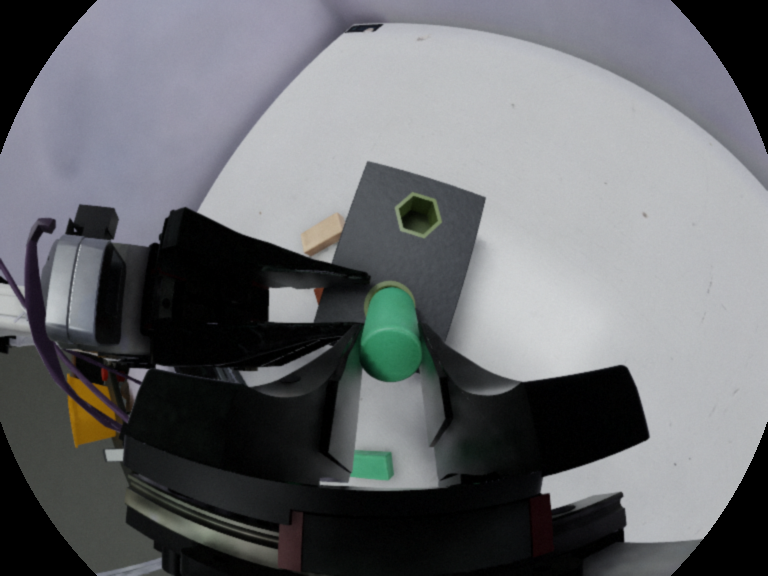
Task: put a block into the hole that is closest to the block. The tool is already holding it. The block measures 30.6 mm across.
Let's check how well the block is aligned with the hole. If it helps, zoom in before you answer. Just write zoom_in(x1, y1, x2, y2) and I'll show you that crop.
zoom_in(340, 260, 450, 370)
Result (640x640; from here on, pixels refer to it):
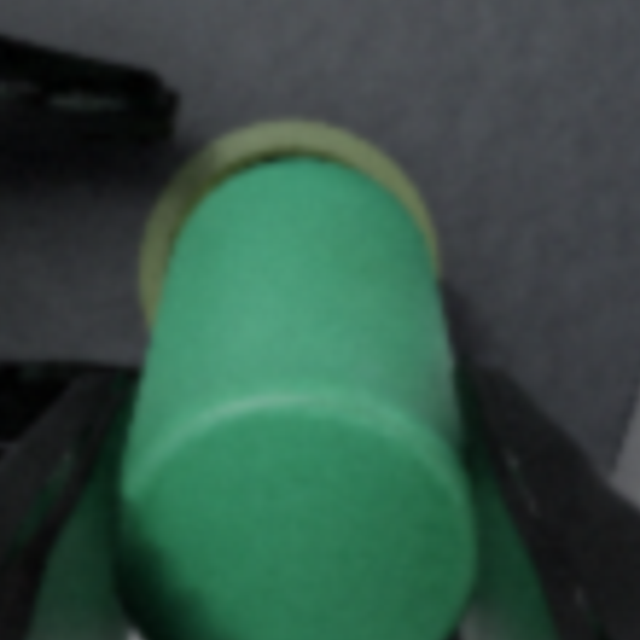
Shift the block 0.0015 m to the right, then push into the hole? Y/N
No. That move goes the wrong way. Tilt the block's rear end 17.7 deg toward the top of the picture, pivoting on its leading end. Move the block 0.0015 m to the left. Then slide it straight in.
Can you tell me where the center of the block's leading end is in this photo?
[300, 284]
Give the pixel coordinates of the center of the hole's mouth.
[289, 273]
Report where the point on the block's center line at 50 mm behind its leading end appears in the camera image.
[296, 493]
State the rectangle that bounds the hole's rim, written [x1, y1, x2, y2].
[165, 147, 412, 397]
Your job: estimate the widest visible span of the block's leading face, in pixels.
264 px
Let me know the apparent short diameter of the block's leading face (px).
249 px
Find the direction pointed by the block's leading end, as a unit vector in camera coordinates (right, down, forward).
[0.03, -0.29, 0.96]
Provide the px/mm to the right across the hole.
8.0
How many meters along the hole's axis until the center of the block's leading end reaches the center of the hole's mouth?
Unclear when looking along the axis: probably 0.0000 to 0.0220 m. A look from the side would settle it.
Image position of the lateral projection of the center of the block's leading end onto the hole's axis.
[287, 281]
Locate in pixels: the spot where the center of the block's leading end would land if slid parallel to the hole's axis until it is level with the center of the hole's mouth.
[301, 275]
